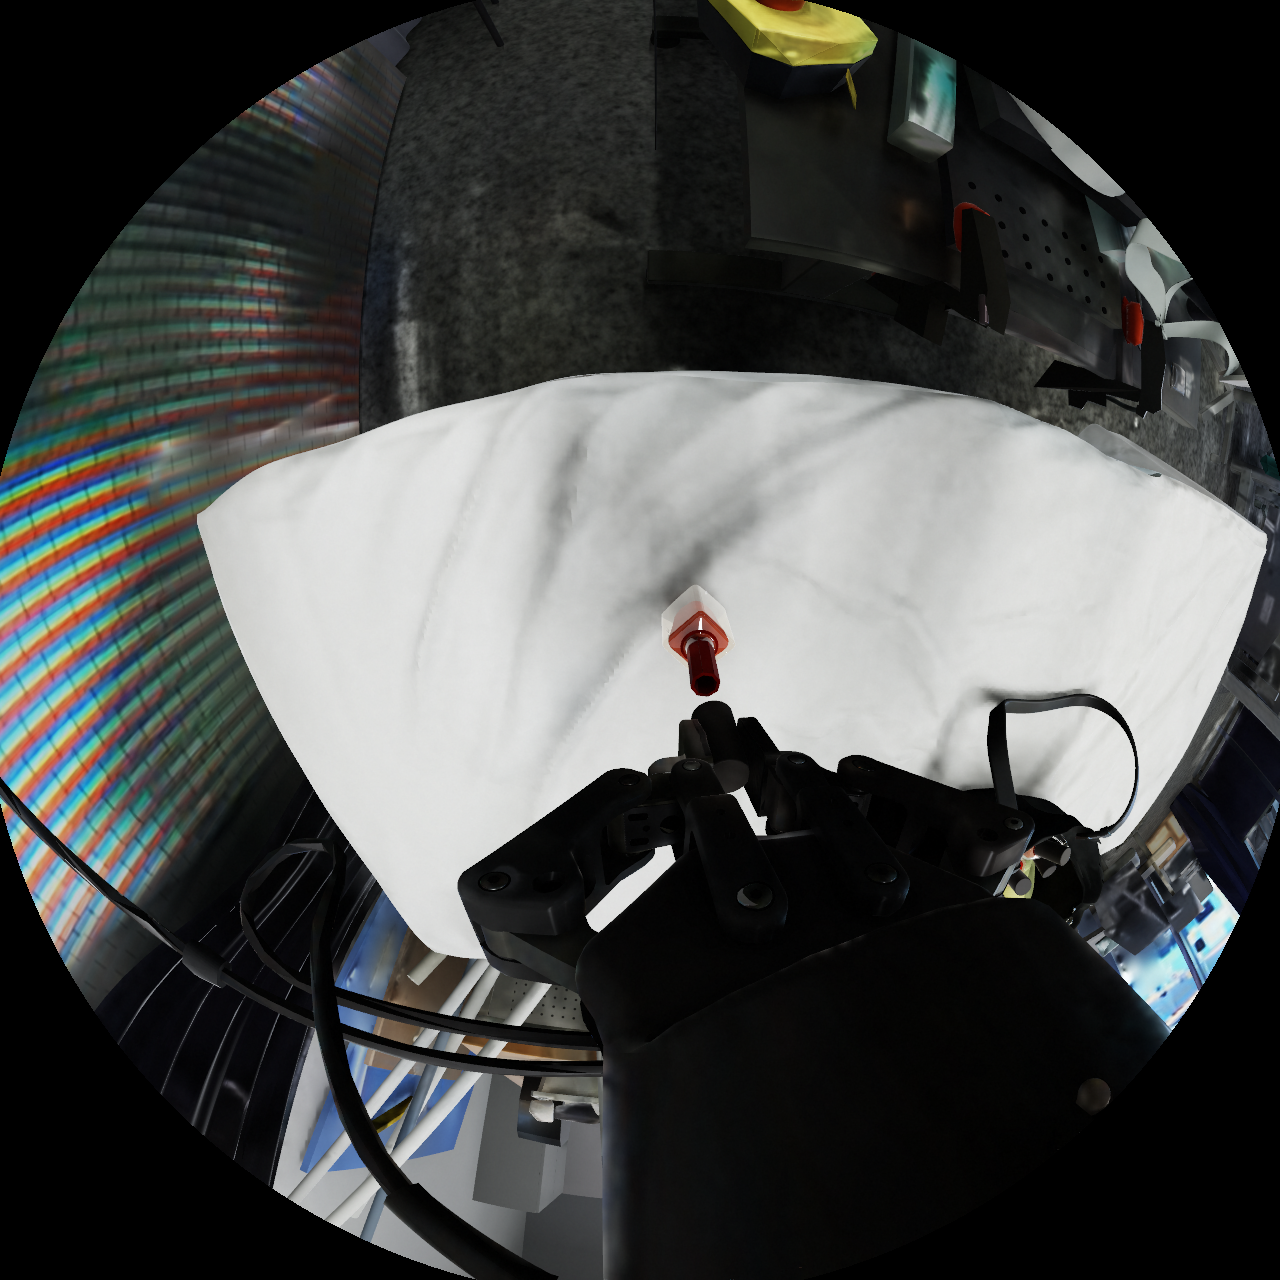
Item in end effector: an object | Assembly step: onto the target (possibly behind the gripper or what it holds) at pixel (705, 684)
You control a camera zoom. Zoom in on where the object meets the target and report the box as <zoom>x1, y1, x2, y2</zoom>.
<zoom>630, 620, 800, 790</zoom>
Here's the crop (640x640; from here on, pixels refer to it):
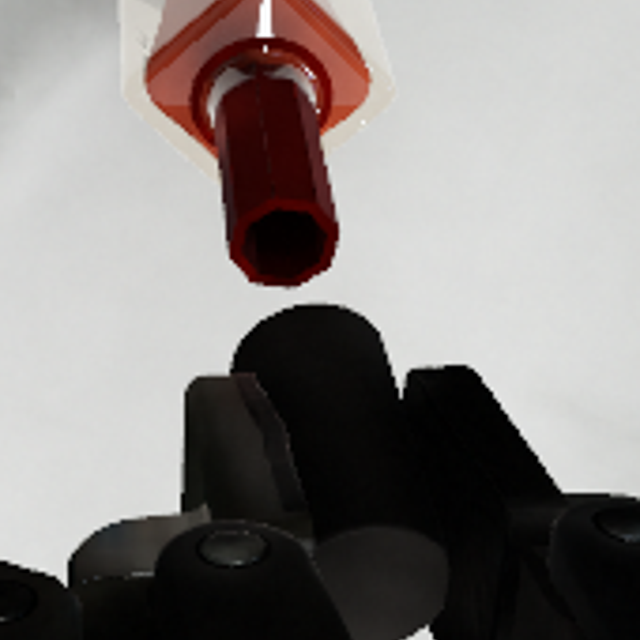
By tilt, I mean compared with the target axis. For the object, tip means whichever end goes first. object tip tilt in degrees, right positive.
-3
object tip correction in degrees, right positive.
3
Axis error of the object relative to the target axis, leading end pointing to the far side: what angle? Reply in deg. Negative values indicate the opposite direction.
1
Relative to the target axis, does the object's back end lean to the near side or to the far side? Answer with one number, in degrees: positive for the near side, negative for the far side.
1
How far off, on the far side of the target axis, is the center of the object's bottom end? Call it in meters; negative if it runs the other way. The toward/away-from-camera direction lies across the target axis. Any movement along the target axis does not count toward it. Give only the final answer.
0.005
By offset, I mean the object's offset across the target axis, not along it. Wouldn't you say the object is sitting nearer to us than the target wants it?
No
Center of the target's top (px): [284, 244]
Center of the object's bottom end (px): [308, 365]
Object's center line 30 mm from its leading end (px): [355, 559]
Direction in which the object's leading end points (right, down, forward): [-0.02, -0.46, 0.89]
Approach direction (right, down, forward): [0.03, -0.49, 0.87]
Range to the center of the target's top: 19.2 cm
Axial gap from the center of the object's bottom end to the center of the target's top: 0.015 m
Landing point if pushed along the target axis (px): [295, 281]
